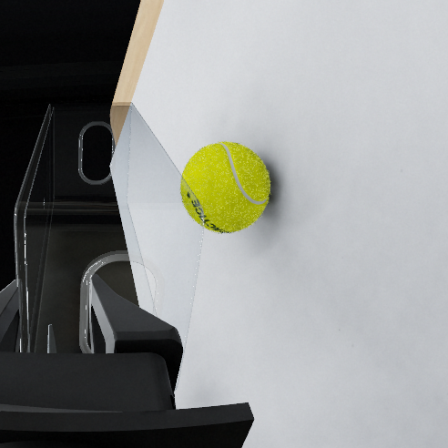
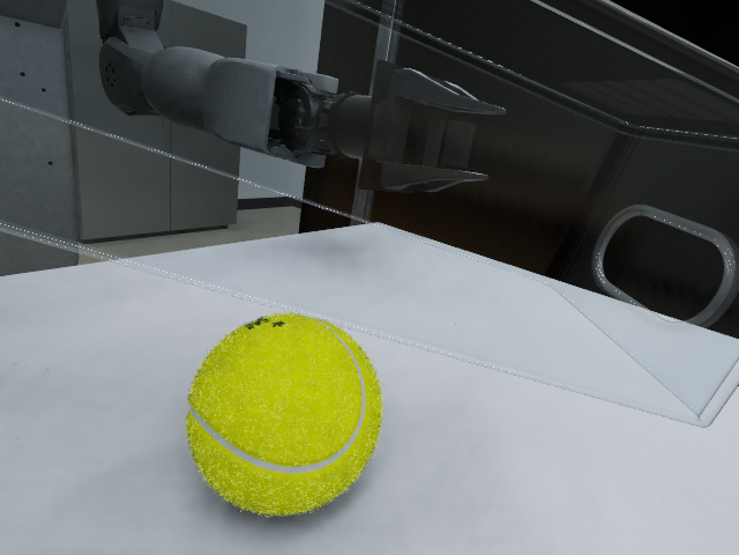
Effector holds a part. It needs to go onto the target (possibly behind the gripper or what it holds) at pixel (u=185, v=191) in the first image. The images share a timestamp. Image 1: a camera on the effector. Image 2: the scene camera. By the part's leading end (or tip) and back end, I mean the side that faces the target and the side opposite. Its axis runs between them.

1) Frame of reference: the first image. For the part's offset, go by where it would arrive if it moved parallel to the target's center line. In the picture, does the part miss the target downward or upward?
It misses downward in the picture.
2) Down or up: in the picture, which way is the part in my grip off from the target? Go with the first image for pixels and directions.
down
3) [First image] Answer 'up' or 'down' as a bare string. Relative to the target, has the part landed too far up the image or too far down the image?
down
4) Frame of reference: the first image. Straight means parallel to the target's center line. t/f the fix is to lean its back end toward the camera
true
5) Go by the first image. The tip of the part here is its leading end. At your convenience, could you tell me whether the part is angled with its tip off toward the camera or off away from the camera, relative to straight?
Toward
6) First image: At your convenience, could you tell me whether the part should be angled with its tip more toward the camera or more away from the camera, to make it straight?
Away
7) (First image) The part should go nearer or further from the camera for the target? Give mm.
Further, 8 mm.
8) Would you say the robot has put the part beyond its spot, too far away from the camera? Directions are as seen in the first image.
No
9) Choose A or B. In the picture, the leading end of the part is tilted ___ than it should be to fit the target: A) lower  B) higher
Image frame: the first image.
A
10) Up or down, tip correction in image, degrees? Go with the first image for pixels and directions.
Up 7°
